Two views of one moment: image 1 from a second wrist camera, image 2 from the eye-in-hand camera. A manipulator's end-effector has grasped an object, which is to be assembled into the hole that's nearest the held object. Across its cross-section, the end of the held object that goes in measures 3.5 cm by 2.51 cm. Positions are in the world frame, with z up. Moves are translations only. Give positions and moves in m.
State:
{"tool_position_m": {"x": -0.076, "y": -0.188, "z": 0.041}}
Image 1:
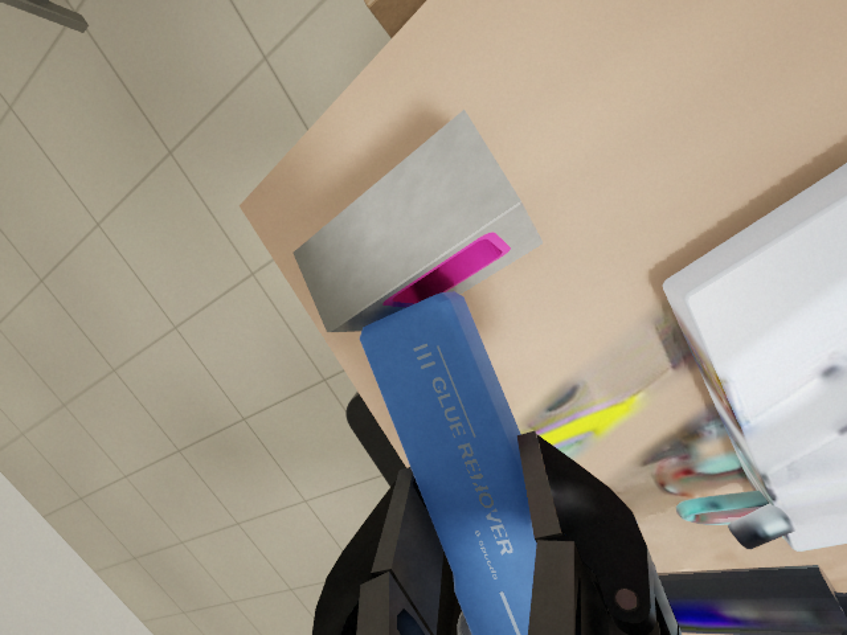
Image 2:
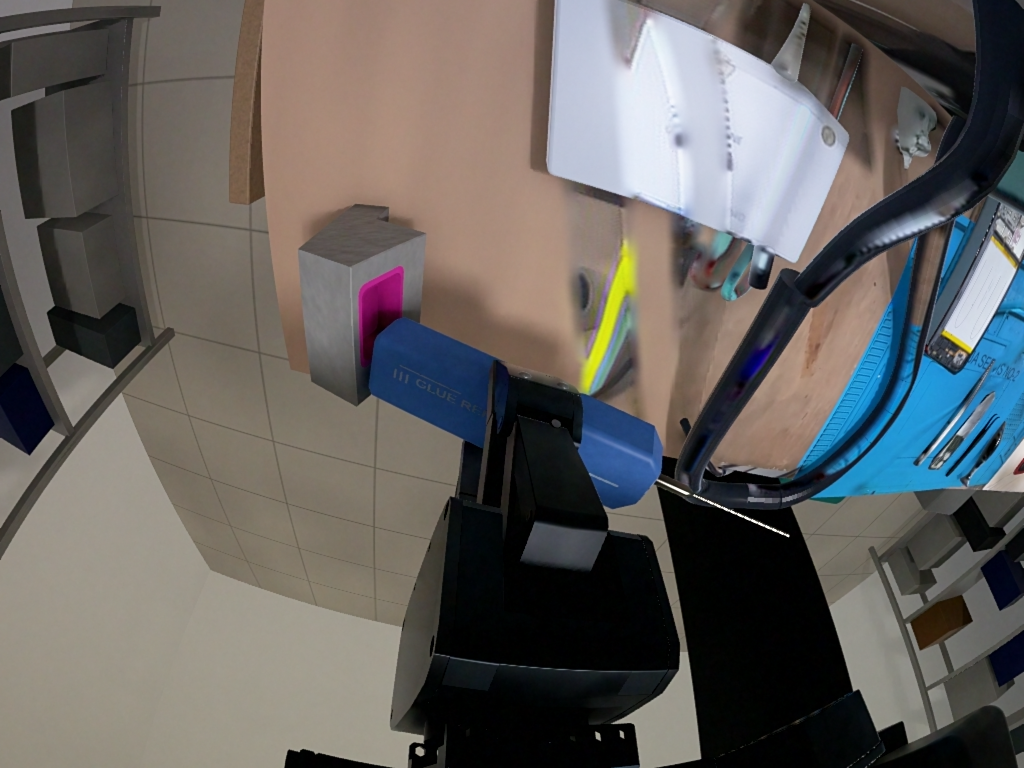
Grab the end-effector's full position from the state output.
{"x": -0.076, "y": -0.188, "z": 0.041}
